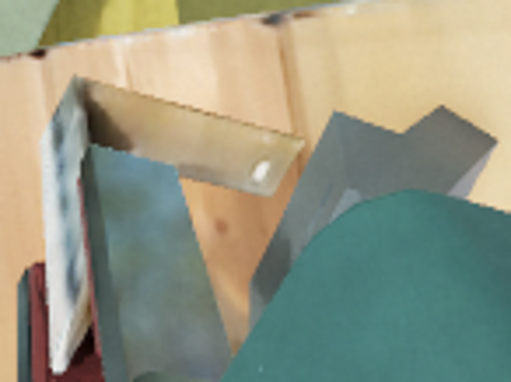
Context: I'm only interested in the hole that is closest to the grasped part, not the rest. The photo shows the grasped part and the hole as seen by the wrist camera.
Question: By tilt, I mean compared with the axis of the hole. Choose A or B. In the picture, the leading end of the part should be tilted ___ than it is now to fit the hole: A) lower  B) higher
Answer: A
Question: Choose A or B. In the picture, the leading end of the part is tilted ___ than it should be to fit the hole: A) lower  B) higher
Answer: B
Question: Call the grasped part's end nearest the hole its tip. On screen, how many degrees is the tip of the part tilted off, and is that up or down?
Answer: 3°, up
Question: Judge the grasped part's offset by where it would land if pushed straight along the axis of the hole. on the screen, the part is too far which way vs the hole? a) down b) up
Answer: b
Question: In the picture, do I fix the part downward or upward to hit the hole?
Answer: Fix it downward in the picture.
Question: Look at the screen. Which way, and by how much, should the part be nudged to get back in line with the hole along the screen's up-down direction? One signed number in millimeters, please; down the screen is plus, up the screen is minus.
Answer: +9 mm
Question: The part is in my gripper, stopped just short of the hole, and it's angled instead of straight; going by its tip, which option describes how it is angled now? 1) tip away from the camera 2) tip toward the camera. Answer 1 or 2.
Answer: 1
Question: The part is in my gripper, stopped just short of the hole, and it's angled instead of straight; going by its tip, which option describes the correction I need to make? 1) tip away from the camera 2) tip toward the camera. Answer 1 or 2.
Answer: 2
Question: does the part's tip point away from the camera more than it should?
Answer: yes
